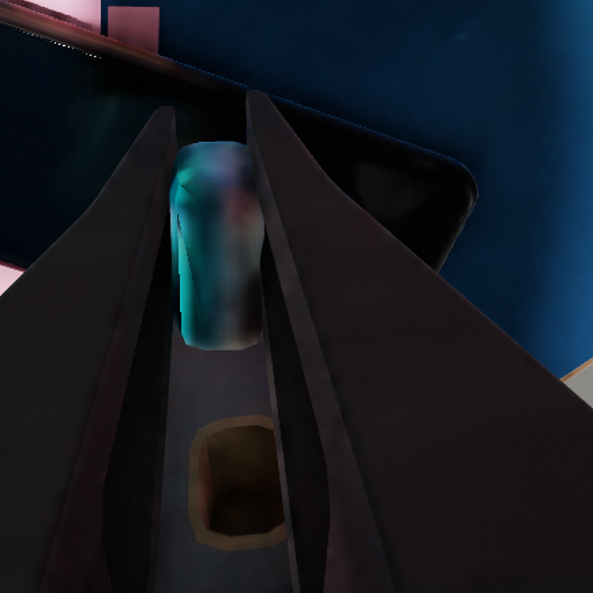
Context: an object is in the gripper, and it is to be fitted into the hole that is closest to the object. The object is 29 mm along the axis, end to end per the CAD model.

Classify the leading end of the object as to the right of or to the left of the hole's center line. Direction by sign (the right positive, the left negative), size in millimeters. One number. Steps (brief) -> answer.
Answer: Leading end at (220, 324), hole at (242, 476)
Gap along the axis ≈ 32.0 mm
Pushed straight in, it lands at (243, 477)
Its miss has a component of 0.9 px to the right
Scale that way ≈ 5.83 px/mm
Offset = 0.9 / 5.83 = 0.2 mm
Answer: 0.2

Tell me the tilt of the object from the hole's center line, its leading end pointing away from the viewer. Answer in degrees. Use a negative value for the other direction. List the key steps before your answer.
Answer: Leading end at (220, 324)
20 mm back along its center line: (217, 205)
If it were straight, that would be at (205, 216)
The difference has a component of 10.5 px away from the viewer
At about 4.46 px/mm, that's 10.5 / 4.46 = 2.4 mm
Its back end leans asin(2.4 / 20) = 7° that way, so its leading end points toward the viewer
Answer: -7

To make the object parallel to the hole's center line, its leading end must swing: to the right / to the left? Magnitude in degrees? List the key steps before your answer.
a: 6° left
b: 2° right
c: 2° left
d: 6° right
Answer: Leading end at (220, 324)
20 mm back along its center line: (217, 205)
If it were straight, that would be at (205, 216)
The difference has a component of 14.3 px to the right
At about 6.42 px/mm, that's 14.3 / 6.42 = 2.2 mm
Its back end leans asin(2.2 / 20) = 6° that way, so its leading end points to the left
Answer: d

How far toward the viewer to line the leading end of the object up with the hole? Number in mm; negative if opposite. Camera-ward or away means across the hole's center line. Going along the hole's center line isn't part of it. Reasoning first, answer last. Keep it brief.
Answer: Leading end at (220, 324), hole at (242, 476)
Gap along the axis ≈ 32.0 mm
Pushed straight in, it lands at (243, 477)
Its miss has a component of 0.7 px toward the viewer
Scale that way ≈ 6.59 px/mm
Offset = 0.7 / 6.59 = 0.1 mm
Answer: -0.1
